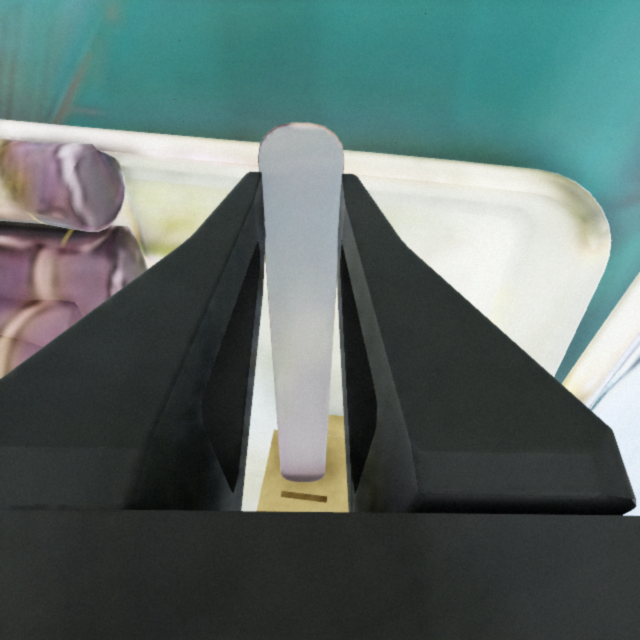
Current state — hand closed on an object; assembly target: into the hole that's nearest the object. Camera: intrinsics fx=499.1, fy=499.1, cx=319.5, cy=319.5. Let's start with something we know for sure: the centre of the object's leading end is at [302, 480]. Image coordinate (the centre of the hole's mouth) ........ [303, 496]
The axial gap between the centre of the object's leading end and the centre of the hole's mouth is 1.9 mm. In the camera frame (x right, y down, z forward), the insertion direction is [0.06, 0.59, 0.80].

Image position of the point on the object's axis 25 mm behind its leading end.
[302, 449]

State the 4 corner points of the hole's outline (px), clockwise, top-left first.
[281, 490], [327, 496], [326, 502], [280, 496]

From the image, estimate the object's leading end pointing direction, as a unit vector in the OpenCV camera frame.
[-0.02, 0.69, 0.72]

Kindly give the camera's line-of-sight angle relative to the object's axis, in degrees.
26 deg

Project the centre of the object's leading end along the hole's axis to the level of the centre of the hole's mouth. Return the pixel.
[303, 482]

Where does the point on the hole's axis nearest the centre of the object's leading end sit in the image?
[303, 495]

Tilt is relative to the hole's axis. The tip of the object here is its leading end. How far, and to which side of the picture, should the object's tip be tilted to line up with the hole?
7° to the right

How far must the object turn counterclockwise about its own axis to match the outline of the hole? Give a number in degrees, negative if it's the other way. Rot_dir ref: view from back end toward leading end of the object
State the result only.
-8

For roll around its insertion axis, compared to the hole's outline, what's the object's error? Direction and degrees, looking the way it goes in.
Counterclockwise 8°

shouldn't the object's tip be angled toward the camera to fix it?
no

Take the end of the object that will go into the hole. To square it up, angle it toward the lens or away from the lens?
Away from the lens

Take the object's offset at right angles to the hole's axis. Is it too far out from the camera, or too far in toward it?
Too far out from the camera, 5.6 mm.

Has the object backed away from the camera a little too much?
Yes

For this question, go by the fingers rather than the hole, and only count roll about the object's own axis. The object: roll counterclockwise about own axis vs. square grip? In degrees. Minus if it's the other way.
0
